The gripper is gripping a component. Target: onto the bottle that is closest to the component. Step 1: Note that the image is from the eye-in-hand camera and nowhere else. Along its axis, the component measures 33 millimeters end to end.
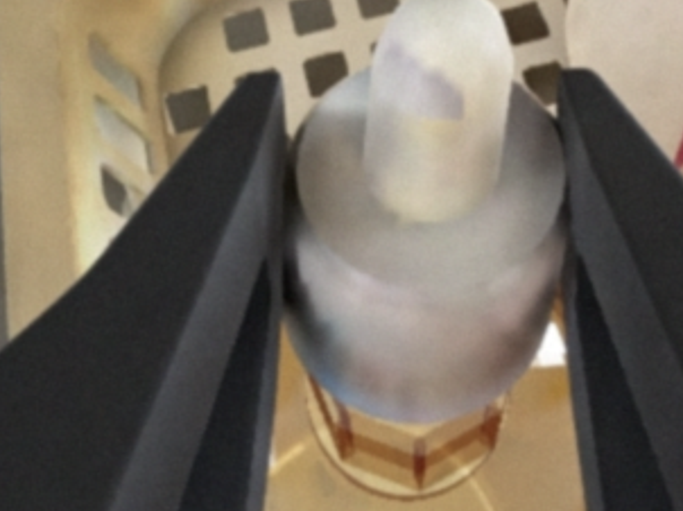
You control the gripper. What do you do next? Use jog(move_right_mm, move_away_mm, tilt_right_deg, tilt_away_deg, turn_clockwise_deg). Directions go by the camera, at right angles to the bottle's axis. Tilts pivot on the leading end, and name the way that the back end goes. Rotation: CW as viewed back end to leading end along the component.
jog(-0.5, -3.1, 0, -11, 0)

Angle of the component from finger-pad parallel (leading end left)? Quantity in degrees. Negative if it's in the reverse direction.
0.5
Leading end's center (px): [417, 279]
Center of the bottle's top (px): [411, 328]
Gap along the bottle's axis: 3.2 mm
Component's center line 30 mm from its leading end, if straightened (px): [418, 132]
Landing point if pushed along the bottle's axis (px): [417, 292]
